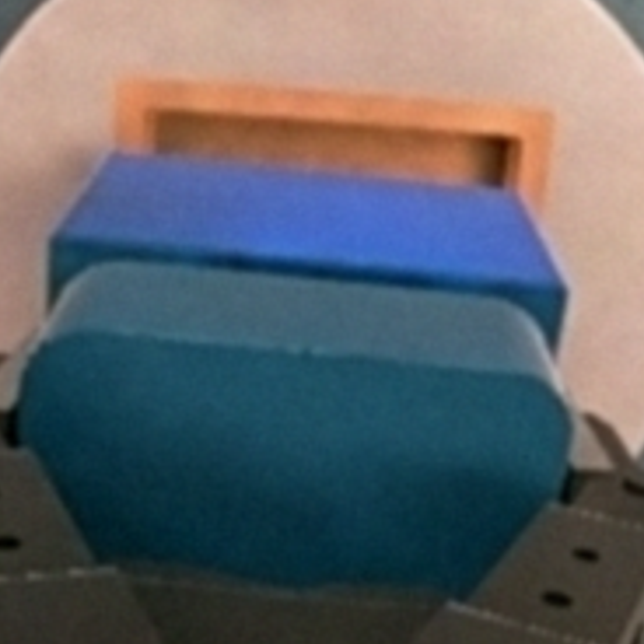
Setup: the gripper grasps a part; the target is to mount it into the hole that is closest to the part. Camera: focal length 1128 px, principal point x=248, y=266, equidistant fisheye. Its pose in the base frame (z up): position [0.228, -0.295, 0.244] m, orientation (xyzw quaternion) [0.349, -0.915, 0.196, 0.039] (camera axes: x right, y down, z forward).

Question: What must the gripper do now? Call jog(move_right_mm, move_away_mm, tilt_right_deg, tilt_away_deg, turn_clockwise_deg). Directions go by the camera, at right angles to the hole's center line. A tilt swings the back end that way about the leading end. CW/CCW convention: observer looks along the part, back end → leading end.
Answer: jog(3.2, -1.6, -1, 0, -1)

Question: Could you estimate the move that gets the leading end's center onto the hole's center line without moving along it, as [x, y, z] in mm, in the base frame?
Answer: [-1.7, -2.6, 1.8]

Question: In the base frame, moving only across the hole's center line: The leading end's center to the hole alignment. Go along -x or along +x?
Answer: -x

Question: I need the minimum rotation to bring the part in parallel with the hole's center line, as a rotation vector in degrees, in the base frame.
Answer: [-1, 0, 0]
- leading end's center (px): x=295, y=360
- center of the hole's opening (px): x=320, y=297
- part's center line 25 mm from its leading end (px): x=289, y=440
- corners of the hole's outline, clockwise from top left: x=143, y=107, x=524, y=136, x=475, y=466, x=137, y=438
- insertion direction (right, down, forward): [0.08, -0.37, 0.93]
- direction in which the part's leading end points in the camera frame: [0.07, -0.36, 0.93]
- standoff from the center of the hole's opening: 22 mm
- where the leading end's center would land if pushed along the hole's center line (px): x=300, y=304
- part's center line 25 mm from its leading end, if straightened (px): x=287, y=441
